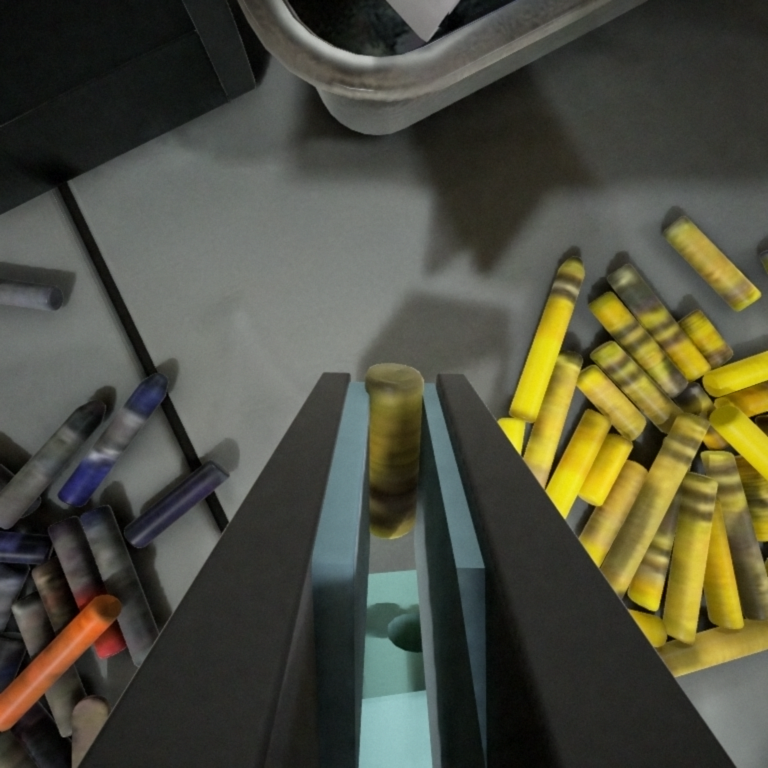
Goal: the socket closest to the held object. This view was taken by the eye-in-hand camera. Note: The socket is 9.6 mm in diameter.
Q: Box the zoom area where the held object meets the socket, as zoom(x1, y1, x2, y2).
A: zoom(200, 300, 570, 670)
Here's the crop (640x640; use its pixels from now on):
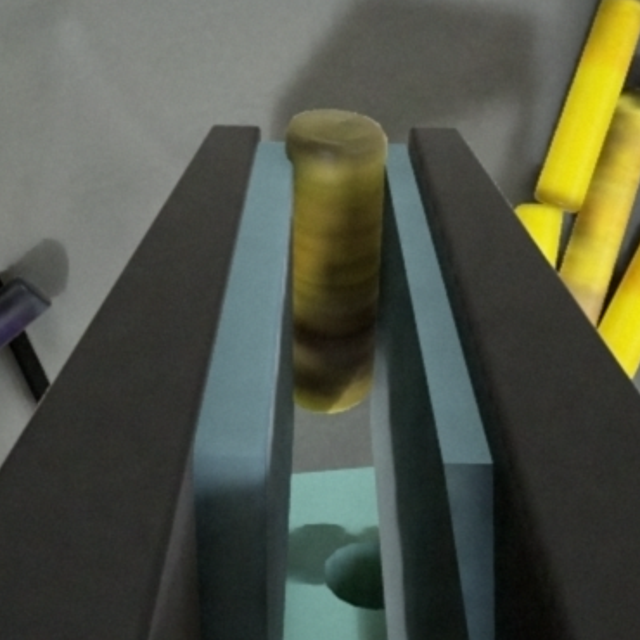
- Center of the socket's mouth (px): (372, 574)
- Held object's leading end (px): (329, 392)
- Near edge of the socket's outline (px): (372, 610)
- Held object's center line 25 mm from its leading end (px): (337, 149)
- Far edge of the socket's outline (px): (372, 541)
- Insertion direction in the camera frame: [-0.02, 0.98, 0.17]
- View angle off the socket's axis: 53°
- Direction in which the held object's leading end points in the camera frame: [-0.02, 0.91, 0.42]
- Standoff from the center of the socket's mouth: 19 mm
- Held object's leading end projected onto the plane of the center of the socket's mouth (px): (324, 575)
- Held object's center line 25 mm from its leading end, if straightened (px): (337, 127)

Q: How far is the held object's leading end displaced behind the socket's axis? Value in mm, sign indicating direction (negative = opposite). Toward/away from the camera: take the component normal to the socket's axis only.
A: -1

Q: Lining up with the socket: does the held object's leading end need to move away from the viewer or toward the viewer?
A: Away

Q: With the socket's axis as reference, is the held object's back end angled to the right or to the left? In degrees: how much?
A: Right, 1°

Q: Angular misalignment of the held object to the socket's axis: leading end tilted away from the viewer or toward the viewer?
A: Away

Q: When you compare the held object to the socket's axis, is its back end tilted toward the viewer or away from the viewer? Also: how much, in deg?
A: Toward, 15°
